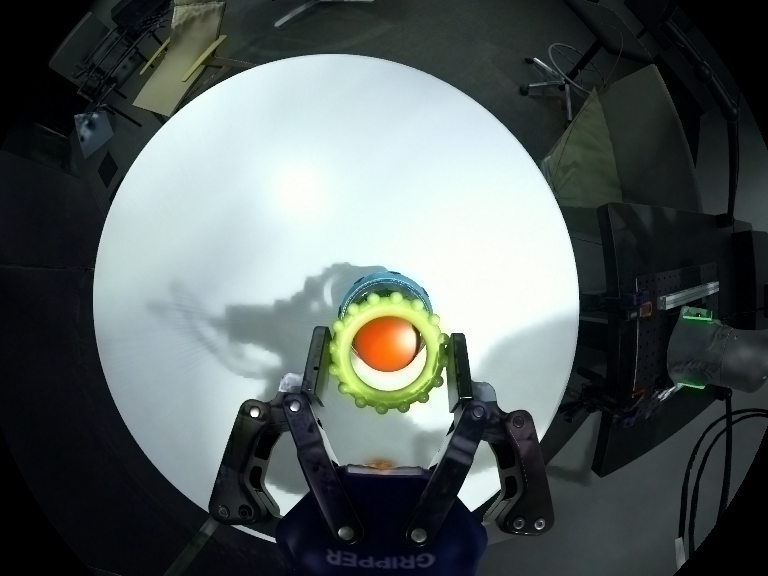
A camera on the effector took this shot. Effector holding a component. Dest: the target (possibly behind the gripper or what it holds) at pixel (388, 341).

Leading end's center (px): (388, 352)
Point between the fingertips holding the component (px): (389, 328)
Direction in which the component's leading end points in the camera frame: [0.00, 0.08, 1.00]
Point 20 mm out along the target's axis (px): (388, 348)

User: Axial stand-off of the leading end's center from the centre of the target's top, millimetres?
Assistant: Hard to tell when looking along the axis: roughly 0 to 12 mm. A look from the side would help.
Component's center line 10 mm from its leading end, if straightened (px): (388, 356)
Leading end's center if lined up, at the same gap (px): (388, 344)

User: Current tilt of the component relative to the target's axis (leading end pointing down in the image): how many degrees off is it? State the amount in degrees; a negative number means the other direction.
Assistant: +5

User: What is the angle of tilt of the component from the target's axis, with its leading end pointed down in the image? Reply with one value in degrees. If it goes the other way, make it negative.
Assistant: +5

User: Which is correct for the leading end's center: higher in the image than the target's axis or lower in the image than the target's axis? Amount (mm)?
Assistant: 5 mm lower

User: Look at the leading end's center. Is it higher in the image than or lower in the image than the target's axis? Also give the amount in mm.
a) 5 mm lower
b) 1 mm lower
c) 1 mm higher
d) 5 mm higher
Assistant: a
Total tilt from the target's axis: 5 deg
